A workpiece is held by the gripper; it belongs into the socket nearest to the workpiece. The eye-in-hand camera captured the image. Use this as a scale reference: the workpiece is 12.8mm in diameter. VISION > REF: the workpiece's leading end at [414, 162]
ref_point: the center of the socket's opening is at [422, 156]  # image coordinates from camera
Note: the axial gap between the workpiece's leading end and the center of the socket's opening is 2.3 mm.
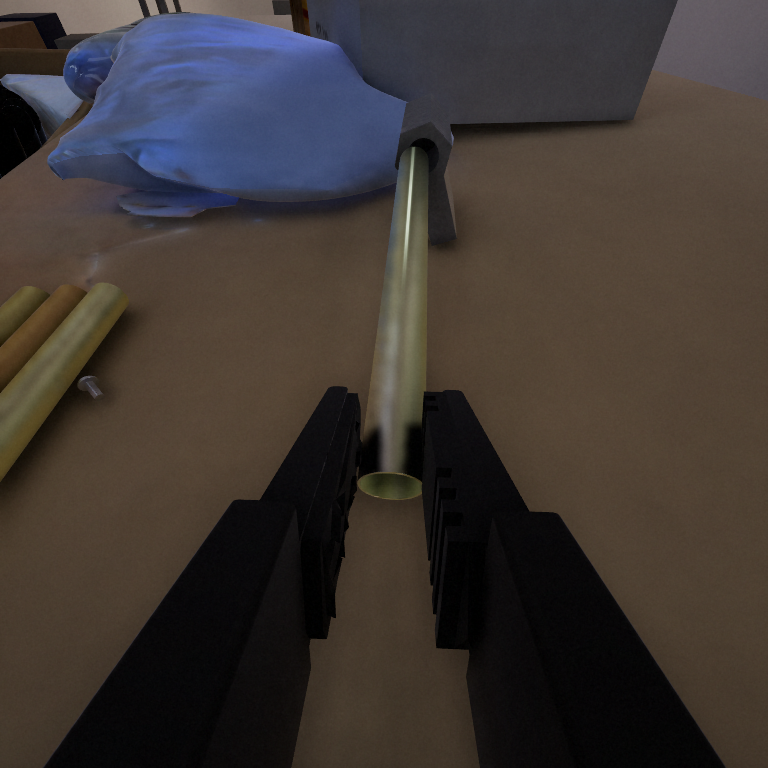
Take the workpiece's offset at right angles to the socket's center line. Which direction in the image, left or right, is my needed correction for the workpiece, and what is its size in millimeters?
Right, 3.6 mm
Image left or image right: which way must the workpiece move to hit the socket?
Image right
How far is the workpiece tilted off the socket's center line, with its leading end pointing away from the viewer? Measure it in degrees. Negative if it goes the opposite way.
-3
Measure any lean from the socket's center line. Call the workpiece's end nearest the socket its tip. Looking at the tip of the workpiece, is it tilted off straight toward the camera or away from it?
Toward
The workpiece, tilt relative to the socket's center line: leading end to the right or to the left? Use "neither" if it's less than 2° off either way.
neither
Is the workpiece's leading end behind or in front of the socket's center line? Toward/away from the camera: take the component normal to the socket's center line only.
behind
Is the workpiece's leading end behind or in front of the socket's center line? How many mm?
behind, 1.7 mm
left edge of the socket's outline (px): [406, 156]
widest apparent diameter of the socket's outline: 37 px
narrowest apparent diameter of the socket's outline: 32 px
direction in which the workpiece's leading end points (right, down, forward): [0.08, -0.78, 0.62]
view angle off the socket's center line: 17°
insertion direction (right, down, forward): [0.09, -0.75, 0.66]
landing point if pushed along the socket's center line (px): [414, 161]
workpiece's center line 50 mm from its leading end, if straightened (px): [409, 212]
